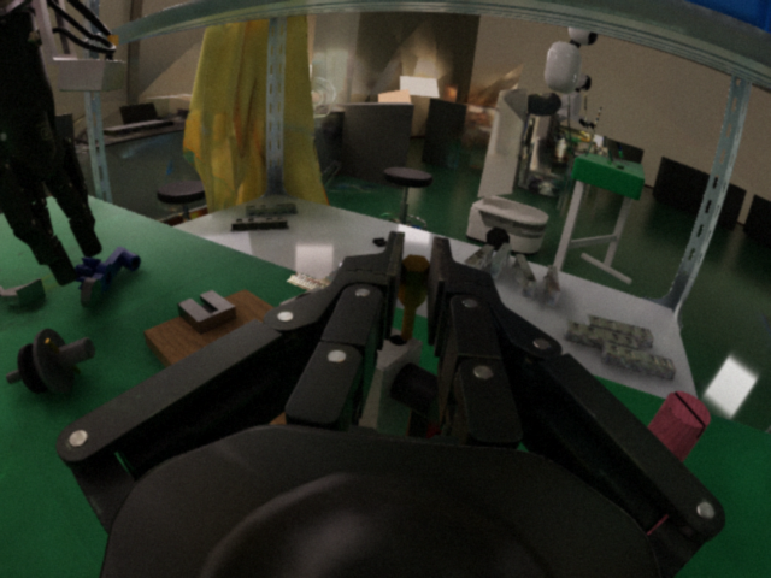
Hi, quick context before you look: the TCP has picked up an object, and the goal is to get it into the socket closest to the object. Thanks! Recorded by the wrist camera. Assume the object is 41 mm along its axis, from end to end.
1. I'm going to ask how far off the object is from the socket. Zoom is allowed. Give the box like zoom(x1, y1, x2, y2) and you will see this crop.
zoom(340, 260, 470, 390)
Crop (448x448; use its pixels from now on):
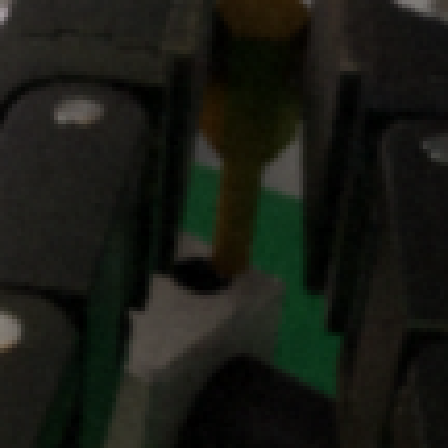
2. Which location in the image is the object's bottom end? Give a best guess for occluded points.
(229, 266)
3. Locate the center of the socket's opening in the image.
(201, 275)
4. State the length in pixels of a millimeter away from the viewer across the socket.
4.5
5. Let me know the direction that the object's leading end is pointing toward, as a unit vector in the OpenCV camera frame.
[-0.05, 0.75, 0.66]
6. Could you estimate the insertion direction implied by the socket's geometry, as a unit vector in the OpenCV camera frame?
[-0.10, 0.88, 0.47]
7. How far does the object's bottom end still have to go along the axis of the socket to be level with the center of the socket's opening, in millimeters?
0.9 mm
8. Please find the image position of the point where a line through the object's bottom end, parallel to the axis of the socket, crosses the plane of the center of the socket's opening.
(228, 271)
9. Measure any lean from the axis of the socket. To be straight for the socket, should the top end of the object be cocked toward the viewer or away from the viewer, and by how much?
Away from the viewer, 14°
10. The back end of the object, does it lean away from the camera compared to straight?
No
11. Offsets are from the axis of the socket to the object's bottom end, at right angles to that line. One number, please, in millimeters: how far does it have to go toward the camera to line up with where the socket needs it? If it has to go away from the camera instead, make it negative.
+1.6 mm
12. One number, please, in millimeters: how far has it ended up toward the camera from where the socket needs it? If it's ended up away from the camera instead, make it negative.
-1.6 mm
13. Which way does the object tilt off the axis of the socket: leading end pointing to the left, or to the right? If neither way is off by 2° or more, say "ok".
ok
